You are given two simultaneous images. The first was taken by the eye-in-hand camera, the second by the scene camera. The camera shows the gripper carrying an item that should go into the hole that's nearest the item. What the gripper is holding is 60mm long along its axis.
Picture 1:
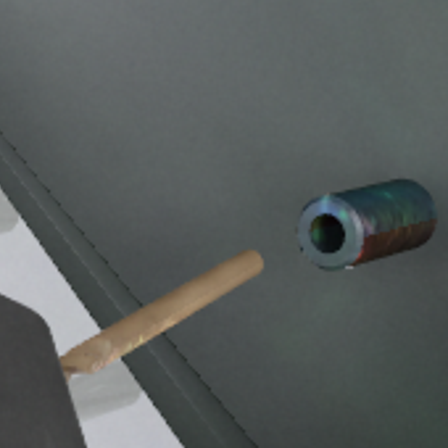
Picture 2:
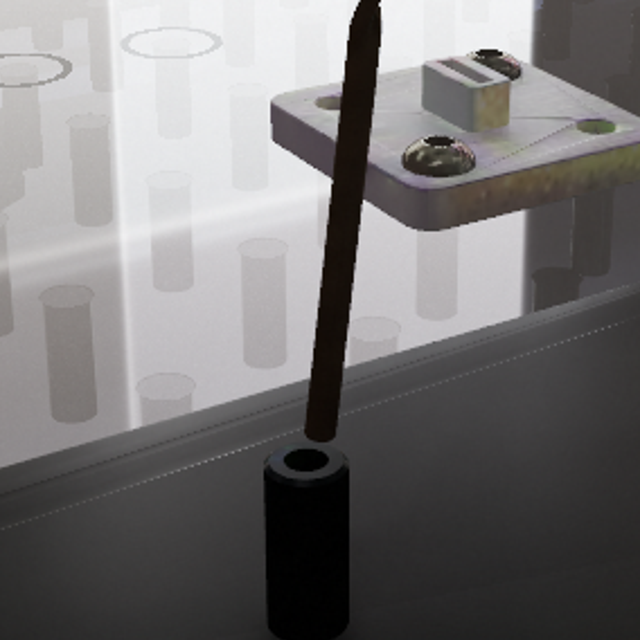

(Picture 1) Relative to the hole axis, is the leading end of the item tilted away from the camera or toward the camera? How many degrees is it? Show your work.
Leading end at [251, 261]
30 mm back along its center line: [88, 357]
If it were straight, that would be at [38, 317]
The difference has a component of 35.8 px toward the camera
At about 11.03 px/mm, that's 35.8 / 11.03 = 3.2 mm
Its back end leans asin(3.2 / 30) = 6° that way, so its leading end points away from the camera
Final answer: Away, 6°

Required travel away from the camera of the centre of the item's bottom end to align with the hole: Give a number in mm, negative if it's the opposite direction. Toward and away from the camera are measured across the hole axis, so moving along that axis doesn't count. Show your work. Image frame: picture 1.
Picture 1: leading end at [251, 261], hole at [327, 233]
Picture 2: leading end at [319, 436], hole at [306, 460]
Let g be the gap along the axis, d the offset away from picture 1's camera, and s the offset downward in picture 1
s ≈ 0.7 mm
In picture 1 it looks 6.8 mm out along the axis: 0.5 g + 0.87 d = 6.8
In picture 2 it looks 1.6 mm out along the axis: 0.86 g - 0.51 d + 0.03 s = 1.6
Solving: g = 4.8 mm, d = 5.0 mm
Final answer: -5.0

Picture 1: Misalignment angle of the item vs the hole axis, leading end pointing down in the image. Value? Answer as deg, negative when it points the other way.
-7
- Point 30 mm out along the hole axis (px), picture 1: [128, 284]
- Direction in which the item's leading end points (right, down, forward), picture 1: [0.47, -0.09, 0.88]
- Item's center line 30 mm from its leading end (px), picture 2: [366, 30]
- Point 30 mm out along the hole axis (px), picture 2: [301, 85]
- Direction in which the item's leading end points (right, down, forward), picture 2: [-0.13, 0.95, 0.28]
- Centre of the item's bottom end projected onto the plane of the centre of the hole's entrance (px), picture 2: [320, 494]
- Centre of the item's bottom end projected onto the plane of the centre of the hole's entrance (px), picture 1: [280, 254]

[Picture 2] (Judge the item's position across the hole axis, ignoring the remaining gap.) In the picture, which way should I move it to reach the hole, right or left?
left
